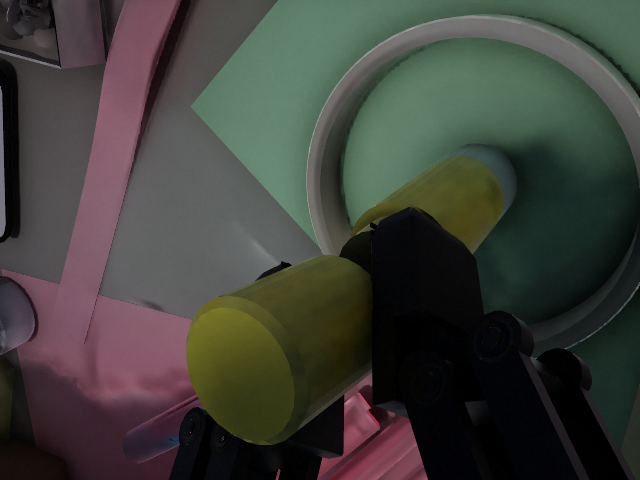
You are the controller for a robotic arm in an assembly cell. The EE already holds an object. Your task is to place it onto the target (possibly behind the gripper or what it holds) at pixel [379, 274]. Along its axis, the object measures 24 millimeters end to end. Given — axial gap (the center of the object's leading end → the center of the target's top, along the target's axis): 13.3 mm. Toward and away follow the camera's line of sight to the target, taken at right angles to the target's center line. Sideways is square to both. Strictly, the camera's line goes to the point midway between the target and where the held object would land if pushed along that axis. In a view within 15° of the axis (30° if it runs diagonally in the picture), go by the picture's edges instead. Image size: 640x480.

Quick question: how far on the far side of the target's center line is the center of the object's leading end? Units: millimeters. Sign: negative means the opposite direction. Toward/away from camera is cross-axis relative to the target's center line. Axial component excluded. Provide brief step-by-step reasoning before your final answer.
Leading end at (335, 317), target at (379, 274)
Gap along the axis ≈ 13.3 mm
Pushed straight on, it lands at (368, 286)
Its miss has a component of 16.0 px away from the camera
Scale that way ≈ 4.8 px/mm
Offset = 16.0 / 4.8 = 3.3 mm
So: +3.3
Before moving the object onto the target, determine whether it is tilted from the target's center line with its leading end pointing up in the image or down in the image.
Down
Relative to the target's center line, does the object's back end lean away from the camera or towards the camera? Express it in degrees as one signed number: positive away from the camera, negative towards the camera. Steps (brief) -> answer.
If it were straight, the object would be seen about 37° from end-on
It's seen about 38° from end-on
Its back end leans 38 - 37 = 1° away from the camera, so its leading end points towards the camera
So: +1
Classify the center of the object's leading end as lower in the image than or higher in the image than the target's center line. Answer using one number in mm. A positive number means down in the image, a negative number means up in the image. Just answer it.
+0.1
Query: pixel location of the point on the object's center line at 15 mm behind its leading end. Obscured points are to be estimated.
(278, 350)
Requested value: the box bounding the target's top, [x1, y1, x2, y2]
[337, 230, 424, 317]
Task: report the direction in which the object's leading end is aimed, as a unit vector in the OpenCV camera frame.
[0.55, -0.22, 0.81]
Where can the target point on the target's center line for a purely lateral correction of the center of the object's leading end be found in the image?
(347, 305)
